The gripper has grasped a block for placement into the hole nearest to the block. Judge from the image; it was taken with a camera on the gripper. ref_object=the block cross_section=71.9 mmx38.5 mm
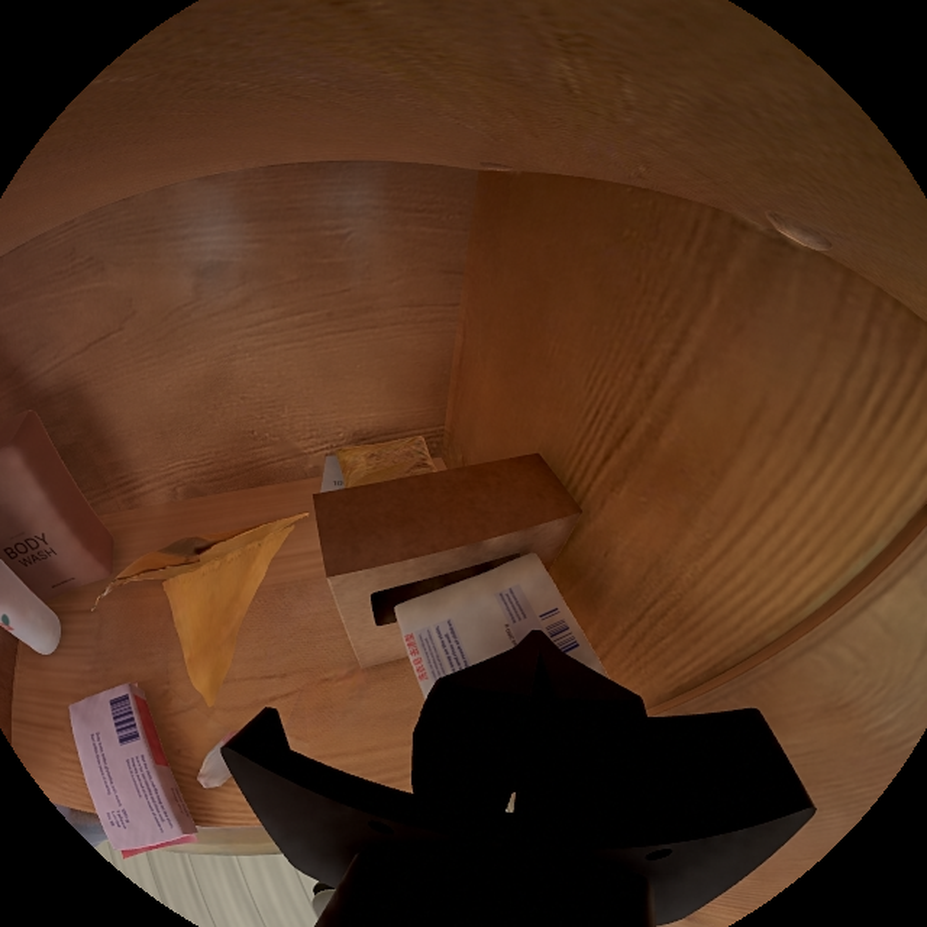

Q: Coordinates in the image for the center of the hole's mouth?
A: [446, 592]
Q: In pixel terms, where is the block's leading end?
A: [467, 593]
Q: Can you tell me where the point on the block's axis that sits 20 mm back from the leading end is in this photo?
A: [483, 627]
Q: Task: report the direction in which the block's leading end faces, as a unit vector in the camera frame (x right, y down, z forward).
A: [-0.37, -0.64, 0.68]
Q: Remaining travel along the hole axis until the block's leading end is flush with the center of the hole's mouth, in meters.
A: 0.003 m
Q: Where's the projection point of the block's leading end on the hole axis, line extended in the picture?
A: [448, 597]
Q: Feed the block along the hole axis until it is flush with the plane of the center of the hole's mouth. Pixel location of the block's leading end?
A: [465, 588]
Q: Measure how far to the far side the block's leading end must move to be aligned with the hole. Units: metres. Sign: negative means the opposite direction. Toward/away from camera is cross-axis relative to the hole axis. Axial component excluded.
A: -0.005
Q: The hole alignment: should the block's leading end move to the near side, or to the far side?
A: near side
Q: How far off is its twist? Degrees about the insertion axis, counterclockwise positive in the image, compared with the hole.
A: +13
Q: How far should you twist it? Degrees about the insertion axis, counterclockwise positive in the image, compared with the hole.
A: -13
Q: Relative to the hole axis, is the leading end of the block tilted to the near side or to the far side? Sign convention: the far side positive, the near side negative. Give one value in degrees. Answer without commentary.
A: 2
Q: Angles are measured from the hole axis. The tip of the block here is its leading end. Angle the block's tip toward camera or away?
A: toward
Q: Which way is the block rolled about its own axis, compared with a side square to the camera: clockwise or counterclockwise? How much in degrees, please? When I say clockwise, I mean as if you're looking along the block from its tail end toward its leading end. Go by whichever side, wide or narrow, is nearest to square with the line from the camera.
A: 5 degrees clockwise
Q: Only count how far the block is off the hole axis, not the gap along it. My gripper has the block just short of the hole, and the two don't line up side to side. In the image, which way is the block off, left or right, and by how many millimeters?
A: Right, 9 mm
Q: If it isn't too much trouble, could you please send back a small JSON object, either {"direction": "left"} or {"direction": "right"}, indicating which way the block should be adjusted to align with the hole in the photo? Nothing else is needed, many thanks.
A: {"direction": "left"}
